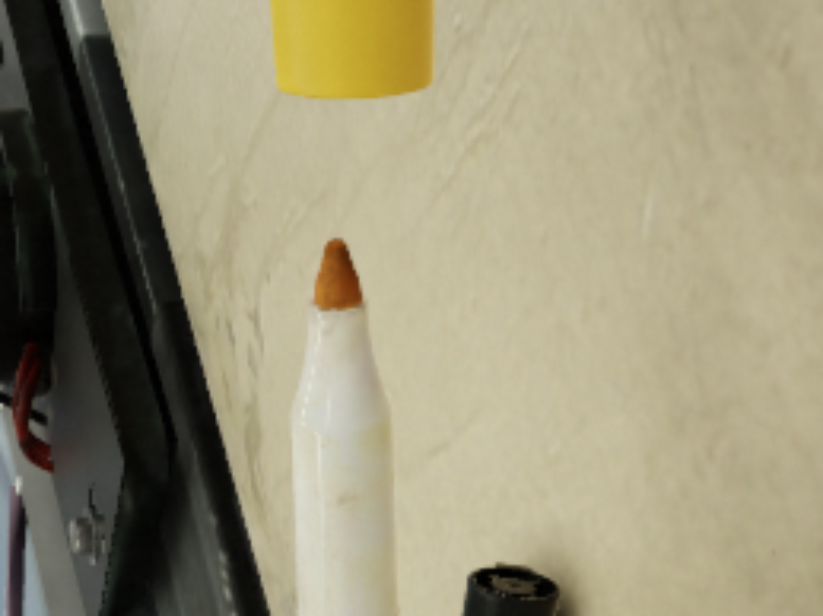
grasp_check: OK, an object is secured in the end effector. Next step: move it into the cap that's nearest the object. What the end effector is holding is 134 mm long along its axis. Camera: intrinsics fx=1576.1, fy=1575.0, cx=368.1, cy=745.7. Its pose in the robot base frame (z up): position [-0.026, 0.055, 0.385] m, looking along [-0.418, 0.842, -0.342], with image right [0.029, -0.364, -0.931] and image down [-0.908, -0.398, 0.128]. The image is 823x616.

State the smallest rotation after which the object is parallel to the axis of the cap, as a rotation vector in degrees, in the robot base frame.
[0, 1, 4]
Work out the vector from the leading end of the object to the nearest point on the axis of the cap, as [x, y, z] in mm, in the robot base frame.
[0.2, -0.2, -1.8]
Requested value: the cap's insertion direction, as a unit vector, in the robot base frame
[0.99, -0.11, 0.11]
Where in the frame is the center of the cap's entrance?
(355, 83)
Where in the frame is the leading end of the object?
(336, 239)
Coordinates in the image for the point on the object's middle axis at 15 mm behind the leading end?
(343, 431)
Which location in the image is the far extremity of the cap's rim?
(354, 71)
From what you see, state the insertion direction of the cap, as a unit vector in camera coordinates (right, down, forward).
[-0.03, -0.84, -0.54]
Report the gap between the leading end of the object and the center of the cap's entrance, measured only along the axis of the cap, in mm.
10.3
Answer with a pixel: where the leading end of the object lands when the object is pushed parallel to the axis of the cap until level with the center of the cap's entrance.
(329, 86)
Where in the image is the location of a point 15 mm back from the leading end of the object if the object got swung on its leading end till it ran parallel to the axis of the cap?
(344, 436)
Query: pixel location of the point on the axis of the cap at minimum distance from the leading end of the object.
(360, 237)
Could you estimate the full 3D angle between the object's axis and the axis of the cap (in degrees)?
4
